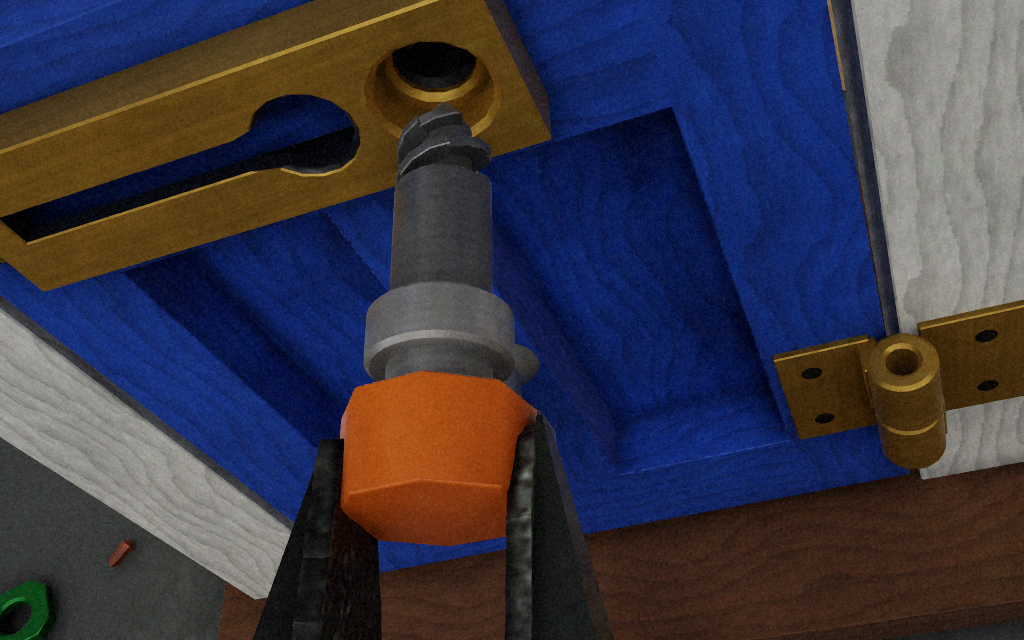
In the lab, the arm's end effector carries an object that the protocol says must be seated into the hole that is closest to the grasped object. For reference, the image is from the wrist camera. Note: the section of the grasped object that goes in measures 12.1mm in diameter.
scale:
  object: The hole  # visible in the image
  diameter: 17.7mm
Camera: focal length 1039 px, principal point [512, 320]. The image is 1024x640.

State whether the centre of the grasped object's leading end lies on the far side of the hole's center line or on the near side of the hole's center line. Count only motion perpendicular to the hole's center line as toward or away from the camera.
near side
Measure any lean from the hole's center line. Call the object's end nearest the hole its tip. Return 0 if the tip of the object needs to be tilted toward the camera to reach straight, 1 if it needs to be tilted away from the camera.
1
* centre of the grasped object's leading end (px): [445, 106]
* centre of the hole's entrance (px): [433, 94]
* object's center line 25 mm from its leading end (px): [441, 270]
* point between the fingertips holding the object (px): [440, 424]
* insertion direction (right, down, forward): [-0.02, -0.80, 0.60]
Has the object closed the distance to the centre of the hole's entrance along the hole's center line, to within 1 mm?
no
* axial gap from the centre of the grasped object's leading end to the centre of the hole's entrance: 13 mm
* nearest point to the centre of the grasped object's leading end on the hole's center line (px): [430, 158]
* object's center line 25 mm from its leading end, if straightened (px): [442, 253]
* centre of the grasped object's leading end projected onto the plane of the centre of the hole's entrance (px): [446, 41]
